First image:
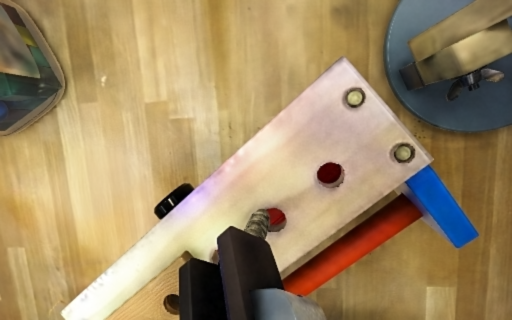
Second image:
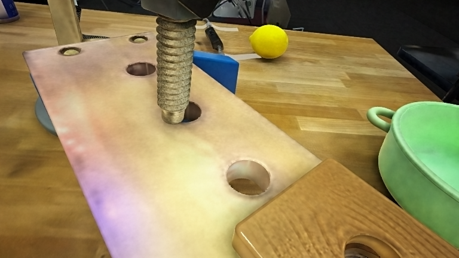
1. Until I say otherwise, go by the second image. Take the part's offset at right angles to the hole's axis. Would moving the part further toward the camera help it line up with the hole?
No

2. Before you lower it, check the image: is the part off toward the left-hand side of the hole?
Yes

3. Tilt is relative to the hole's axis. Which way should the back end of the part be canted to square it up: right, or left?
It should be canted left.

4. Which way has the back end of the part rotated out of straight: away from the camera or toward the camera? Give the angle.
Toward the camera, 3.4°

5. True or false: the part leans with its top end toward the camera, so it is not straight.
True
